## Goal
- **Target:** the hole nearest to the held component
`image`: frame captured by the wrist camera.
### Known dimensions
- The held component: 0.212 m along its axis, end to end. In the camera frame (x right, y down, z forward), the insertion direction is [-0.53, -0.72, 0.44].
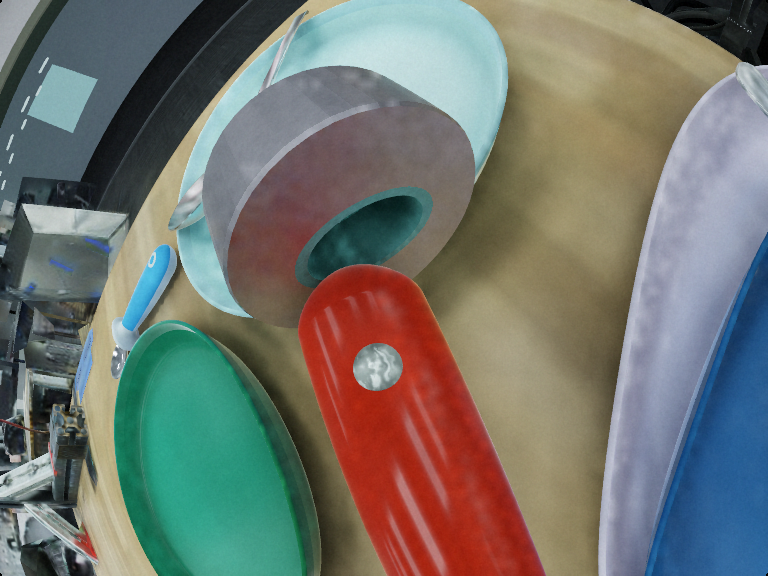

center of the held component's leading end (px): (343, 270)
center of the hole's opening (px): (367, 239)
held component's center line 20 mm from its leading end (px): (394, 401)
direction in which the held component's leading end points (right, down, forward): [-0.35, -0.81, 0.47]
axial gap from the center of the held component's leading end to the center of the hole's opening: 0.4 mm
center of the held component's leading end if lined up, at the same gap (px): (369, 241)
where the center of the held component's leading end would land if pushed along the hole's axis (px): (342, 268)
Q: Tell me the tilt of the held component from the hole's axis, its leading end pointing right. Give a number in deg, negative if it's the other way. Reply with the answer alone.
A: 11.0
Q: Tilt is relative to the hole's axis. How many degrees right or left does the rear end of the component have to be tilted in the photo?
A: 11.0° right.
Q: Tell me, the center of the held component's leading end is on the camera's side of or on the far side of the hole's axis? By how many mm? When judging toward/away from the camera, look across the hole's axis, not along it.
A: 2.2 mm to the far side
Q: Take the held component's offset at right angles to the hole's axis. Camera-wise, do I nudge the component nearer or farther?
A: nearer
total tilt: 11.2°
